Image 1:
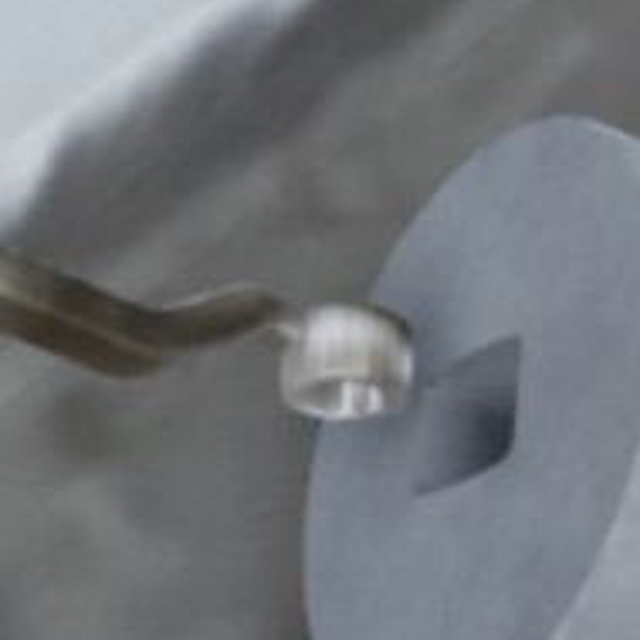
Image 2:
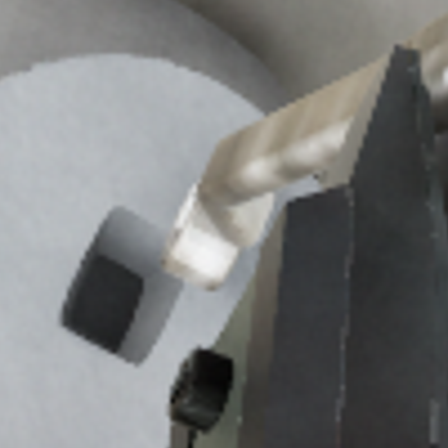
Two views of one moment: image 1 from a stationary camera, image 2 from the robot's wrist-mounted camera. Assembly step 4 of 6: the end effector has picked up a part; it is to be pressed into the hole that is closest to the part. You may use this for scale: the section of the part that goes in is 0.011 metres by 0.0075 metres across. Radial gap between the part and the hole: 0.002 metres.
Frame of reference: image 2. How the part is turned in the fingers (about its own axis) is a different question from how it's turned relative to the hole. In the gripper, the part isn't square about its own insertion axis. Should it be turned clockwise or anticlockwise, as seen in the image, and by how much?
anticlockwise, 6°
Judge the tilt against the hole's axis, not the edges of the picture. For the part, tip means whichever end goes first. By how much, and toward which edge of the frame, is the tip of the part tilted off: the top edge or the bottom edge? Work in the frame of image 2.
5° toward the top edge
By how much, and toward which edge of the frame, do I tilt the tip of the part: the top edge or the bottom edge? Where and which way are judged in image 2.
5° toward the bottom edge
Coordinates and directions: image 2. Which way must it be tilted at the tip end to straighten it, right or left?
left
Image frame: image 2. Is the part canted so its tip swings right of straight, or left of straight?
Right
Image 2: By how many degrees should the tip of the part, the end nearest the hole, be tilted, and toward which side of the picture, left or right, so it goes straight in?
2° to the left
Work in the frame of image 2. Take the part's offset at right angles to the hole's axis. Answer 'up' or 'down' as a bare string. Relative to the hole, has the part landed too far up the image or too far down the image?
up
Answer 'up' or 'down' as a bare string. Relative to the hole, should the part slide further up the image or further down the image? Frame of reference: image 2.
down
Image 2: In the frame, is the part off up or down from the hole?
up
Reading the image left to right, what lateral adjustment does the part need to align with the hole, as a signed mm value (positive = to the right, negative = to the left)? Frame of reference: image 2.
-6.9 mm
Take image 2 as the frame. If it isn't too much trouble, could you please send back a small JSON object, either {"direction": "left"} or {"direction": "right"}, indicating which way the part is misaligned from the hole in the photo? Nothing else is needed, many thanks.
{"direction": "right"}
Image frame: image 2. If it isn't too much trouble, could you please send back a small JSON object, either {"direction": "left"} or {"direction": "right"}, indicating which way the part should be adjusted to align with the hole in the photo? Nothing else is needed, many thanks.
{"direction": "left"}
